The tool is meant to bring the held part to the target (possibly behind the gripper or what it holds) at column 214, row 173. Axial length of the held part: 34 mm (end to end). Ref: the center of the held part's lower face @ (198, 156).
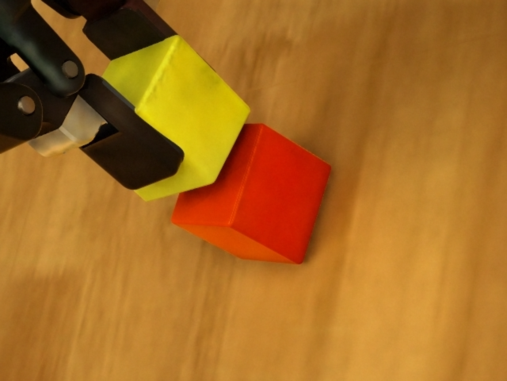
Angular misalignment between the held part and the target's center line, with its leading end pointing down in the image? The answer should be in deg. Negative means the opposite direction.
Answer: 13
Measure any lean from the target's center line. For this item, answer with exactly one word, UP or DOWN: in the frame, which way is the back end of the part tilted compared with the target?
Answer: UP
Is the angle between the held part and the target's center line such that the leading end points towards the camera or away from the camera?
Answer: Towards
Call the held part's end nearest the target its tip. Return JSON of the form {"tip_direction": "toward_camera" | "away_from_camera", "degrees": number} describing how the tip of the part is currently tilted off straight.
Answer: {"tip_direction": "toward_camera", "degrees": 6}
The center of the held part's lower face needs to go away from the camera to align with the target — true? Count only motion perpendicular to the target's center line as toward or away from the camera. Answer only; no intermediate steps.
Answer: No
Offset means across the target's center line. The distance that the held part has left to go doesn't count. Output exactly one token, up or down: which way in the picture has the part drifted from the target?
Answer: up
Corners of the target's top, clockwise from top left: (200, 123), (263, 122), (229, 227), (167, 222)
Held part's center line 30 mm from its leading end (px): (132, 92)
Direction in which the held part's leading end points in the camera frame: [0.60, 0.59, 0.54]
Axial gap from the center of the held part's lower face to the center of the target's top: 6.3 mm
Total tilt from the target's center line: 14°
